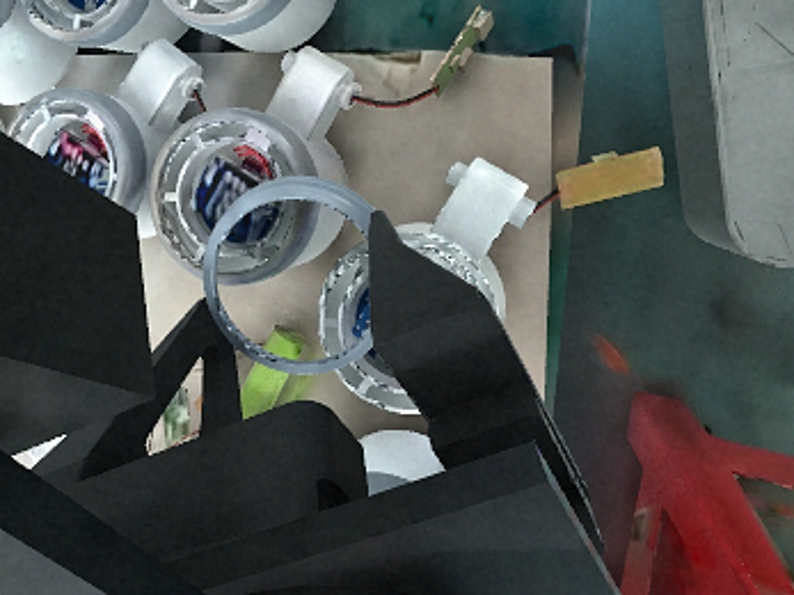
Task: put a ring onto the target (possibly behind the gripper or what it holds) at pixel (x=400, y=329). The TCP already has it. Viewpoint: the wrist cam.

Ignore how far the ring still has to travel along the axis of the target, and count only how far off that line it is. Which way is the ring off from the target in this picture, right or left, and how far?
Left, 28.6 mm

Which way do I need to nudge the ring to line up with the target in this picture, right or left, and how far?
Right, 28.6 mm

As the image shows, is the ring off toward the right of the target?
No

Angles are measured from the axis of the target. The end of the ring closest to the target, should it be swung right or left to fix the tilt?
It should be swung right.

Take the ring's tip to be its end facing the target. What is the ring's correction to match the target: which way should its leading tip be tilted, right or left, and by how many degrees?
Right, 8.5 degrees

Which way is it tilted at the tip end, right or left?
left

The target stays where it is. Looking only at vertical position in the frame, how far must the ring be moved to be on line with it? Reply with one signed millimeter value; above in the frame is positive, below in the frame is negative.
-16.9 mm

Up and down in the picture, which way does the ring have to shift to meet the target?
Down

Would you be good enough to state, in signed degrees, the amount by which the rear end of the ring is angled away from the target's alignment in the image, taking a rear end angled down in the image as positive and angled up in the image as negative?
+7.2°

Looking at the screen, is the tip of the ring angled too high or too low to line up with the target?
Too high

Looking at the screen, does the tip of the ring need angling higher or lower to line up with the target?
Lower
